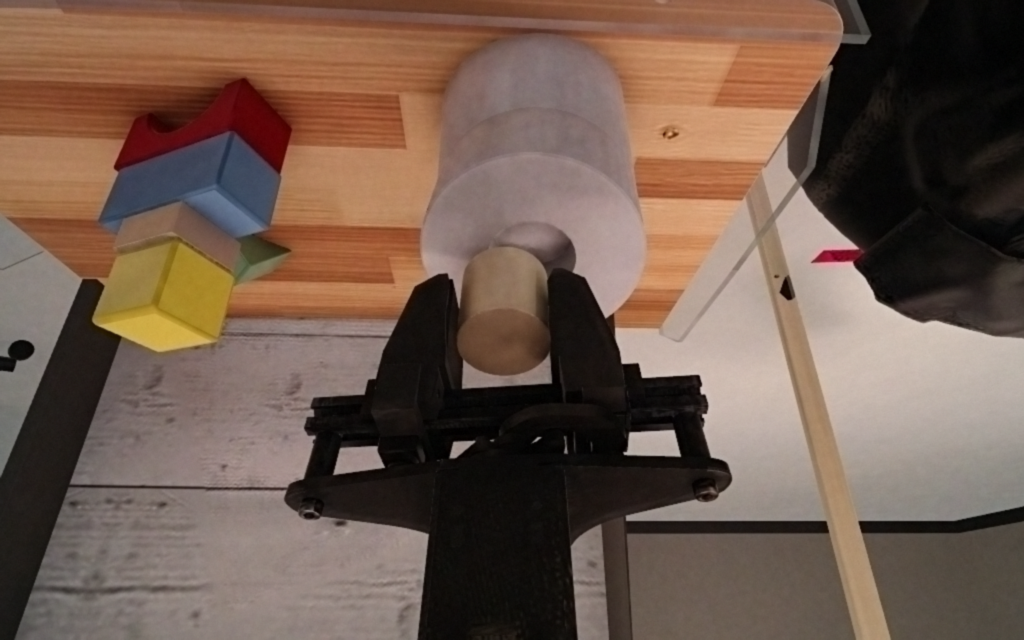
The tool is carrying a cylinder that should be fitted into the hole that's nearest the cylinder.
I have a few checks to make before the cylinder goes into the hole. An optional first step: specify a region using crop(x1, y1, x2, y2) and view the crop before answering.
crop(390, 160, 620, 390)
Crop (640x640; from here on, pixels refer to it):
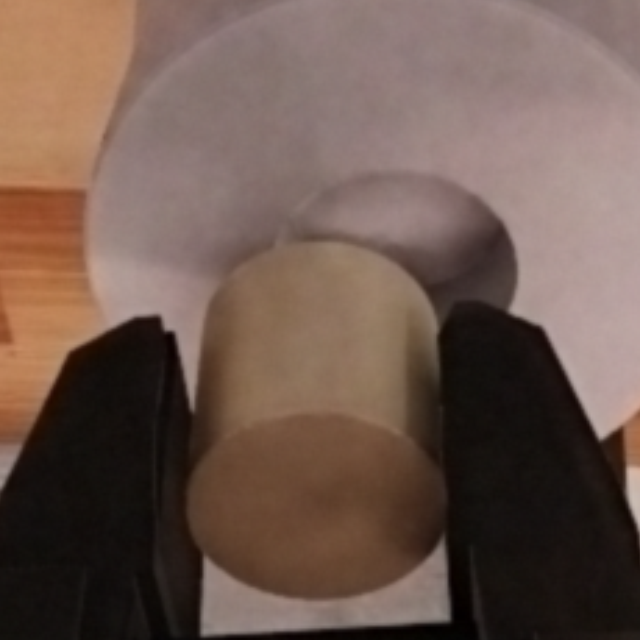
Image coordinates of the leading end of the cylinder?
(320, 336)
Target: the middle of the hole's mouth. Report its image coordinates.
(394, 274)
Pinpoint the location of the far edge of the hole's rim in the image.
(383, 369)
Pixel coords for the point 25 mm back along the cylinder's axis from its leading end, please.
(317, 482)
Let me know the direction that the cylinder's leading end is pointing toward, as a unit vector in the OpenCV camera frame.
[0.00, -0.67, 0.74]
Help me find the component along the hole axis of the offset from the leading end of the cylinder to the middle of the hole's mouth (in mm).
11.6 mm
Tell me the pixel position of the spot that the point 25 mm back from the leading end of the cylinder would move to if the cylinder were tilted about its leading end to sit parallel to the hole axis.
(302, 482)
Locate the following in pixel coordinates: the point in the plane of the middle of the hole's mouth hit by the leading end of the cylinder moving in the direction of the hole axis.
(327, 278)
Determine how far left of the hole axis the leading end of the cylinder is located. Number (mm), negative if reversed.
8.1
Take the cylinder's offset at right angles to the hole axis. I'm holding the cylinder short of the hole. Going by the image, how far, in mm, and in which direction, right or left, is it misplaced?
8.1 mm, left
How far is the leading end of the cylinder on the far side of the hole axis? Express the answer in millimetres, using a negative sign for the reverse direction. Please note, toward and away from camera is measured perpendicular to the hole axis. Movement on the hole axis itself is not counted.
1.5
